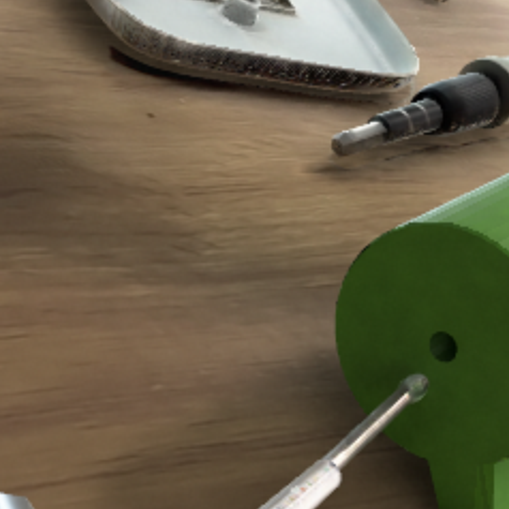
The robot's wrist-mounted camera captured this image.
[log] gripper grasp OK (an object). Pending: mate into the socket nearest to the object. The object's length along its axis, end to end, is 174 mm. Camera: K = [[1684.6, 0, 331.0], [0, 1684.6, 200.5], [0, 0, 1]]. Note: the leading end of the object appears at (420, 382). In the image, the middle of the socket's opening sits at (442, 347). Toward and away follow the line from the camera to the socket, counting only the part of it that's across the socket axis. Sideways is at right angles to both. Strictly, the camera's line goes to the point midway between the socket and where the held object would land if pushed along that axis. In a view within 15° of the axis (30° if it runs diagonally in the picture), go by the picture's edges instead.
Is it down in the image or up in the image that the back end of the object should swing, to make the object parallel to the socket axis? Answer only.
up
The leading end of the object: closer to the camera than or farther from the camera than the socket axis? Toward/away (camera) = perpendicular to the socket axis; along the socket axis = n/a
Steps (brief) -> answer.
Leading end at (420, 382), socket at (442, 347)
Gap along the axis ≈ 0.1 mm
Pushed straight in, it lands at (420, 382)
Its miss has a component of 37.8 px farther from the camera
Scale that way ≈ 5.23 px/mm
Offset = 37.8 / 5.23 = 7.2 mm
So: farther
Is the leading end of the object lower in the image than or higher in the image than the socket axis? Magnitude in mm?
lower, 2.8 mm
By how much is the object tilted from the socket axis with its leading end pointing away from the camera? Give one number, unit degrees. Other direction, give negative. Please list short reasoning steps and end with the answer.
Leading end at (420, 382)
30 mm back along its center line: (334, 458)
If it were straight, that would be at (323, 445)
The difference has a component of 1.3 px closer to the camera
At about 5.43 px/mm, that's 1.3 / 5.43 = 0.2 mm
Its back end leans asin(0.2 / 30) = 0° that way
So: 0
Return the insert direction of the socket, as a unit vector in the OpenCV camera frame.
[0.51, -0.22, 0.83]
